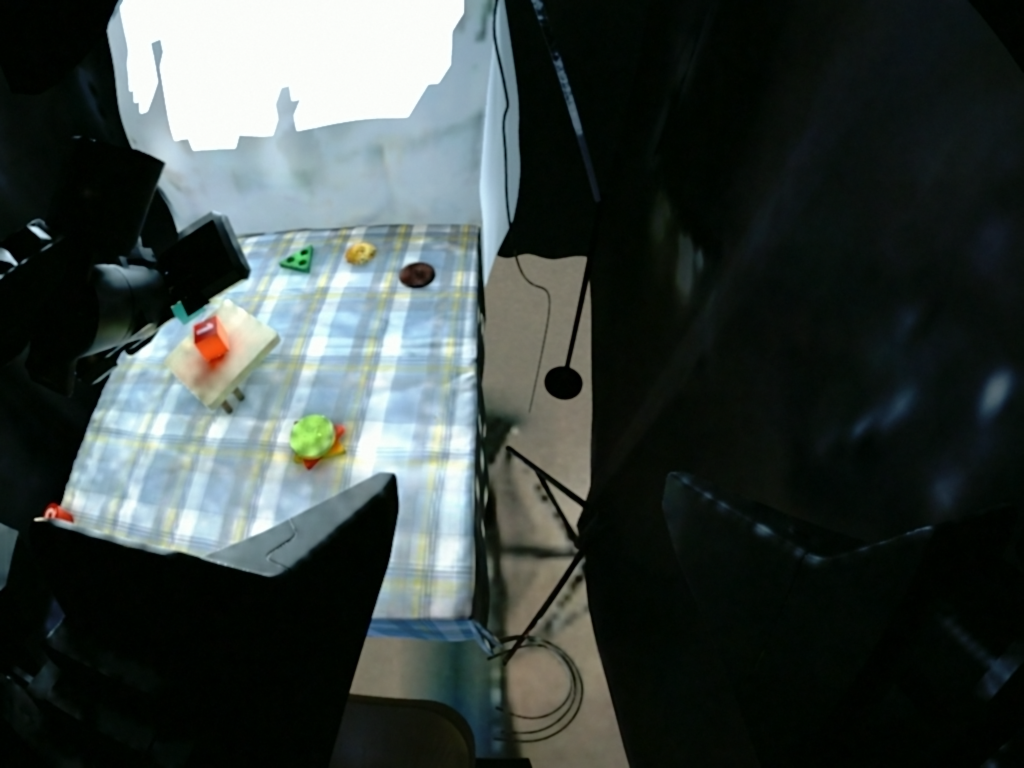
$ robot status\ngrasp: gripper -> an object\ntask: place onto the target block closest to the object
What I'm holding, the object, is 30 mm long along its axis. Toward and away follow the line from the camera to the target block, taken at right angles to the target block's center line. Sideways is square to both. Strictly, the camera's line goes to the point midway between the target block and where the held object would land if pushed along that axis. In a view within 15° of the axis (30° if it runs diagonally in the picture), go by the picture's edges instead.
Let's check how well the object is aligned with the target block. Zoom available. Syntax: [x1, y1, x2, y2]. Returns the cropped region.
[160, 270, 260, 370]
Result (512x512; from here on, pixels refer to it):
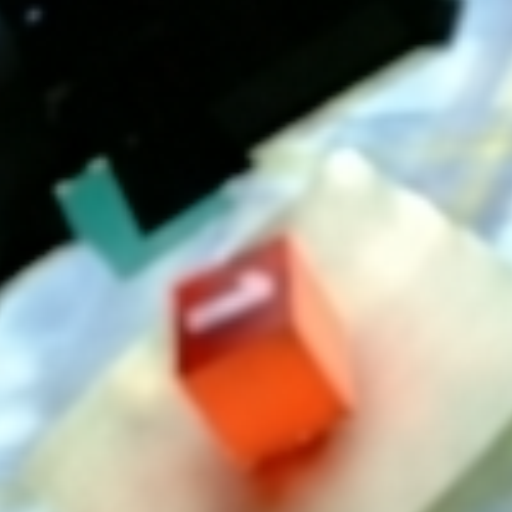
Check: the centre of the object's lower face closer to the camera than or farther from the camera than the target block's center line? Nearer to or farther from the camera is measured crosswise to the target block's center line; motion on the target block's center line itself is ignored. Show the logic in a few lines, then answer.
Bottom at x=175, y=199, target block at x=230, y=302
Gap along the axis ≈ 27.2 mm
Pushed straight on, it lands at x=232, y=290
Its miss has a component of 8.5 px farther from the camera
Scale that way ≈ 2.89 px/mm
Offset = 8.5 / 2.89 = 2.9 mm
Answer: Farther
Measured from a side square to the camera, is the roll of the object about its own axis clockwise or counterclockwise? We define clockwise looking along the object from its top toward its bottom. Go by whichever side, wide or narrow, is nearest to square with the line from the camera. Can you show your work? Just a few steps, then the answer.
Across its bottom, its midline runs from x=120, y=238 to x=232, y=161
Square to the camera, that would run from x=126, y=253 to x=225, y=146
So it's rolled about 22° clockwise
Answer: Clockwise
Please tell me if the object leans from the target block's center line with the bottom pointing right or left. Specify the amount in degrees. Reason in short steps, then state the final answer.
Bottom at x=175, y=199
10 mm back along its center line: x=147, y=169
If it were straight, that would be at x=154, y=164
The difference has a component of 7.8 px left
At about 5.04 px/mm, that's 7.8 / 5.04 = 1.5 mm
Its top leans asin(1.5 / 10) = 9° that way, so its bottom points right
Answer: Right, 9°
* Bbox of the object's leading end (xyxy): [117, 116, 238, 286]
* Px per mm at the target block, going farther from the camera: 2.9
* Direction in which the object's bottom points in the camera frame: [0.09, 0.48, 0.87]
